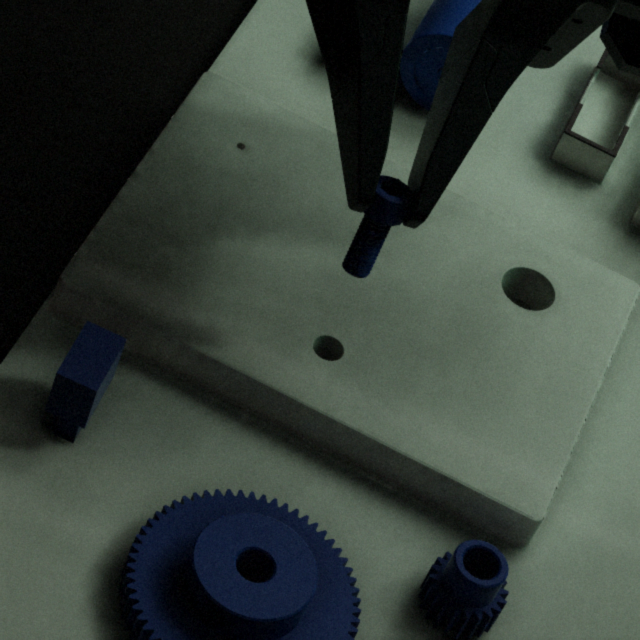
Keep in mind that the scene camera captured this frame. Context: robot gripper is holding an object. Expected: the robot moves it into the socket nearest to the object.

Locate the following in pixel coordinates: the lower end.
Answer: (355, 269)
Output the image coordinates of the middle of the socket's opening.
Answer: (328, 347)
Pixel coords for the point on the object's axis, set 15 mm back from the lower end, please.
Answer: (375, 226)
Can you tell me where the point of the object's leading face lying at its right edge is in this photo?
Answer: (368, 275)
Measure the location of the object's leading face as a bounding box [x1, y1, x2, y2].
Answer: [341, 260, 368, 279]
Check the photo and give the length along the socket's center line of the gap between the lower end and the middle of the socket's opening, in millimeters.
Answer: 35
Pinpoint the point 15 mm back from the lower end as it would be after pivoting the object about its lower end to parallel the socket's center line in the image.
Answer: (371, 233)
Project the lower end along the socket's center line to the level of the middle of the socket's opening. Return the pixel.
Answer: (320, 349)
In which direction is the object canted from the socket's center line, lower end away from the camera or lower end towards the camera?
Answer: Towards
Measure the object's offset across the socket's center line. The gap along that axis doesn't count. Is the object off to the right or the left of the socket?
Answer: It's off to the left.
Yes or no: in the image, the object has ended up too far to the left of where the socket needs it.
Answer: Yes
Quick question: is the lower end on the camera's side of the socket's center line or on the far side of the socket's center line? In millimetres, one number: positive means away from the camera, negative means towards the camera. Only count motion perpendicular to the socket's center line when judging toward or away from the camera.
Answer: -2
